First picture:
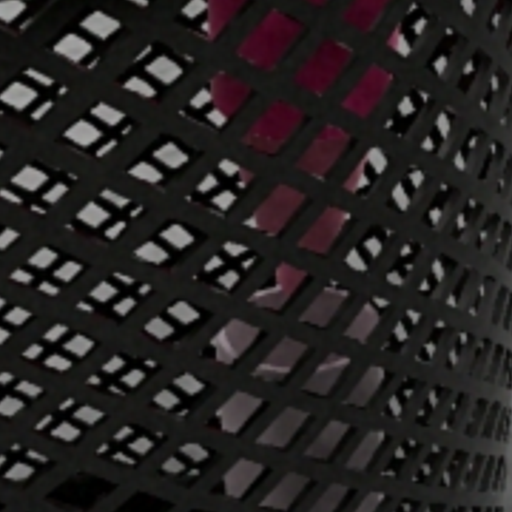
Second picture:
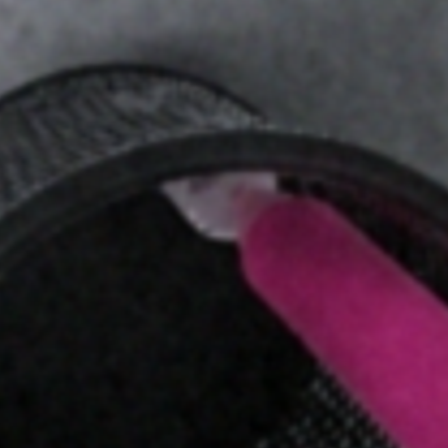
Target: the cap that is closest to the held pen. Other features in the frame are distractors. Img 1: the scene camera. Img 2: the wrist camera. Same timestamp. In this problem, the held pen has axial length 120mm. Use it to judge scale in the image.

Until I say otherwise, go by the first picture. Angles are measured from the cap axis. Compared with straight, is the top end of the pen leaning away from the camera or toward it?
Toward
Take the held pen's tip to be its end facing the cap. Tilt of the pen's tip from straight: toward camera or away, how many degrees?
Away, 10°
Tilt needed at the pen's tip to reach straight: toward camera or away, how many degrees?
Toward, 10°
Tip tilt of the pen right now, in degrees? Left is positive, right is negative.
+2°
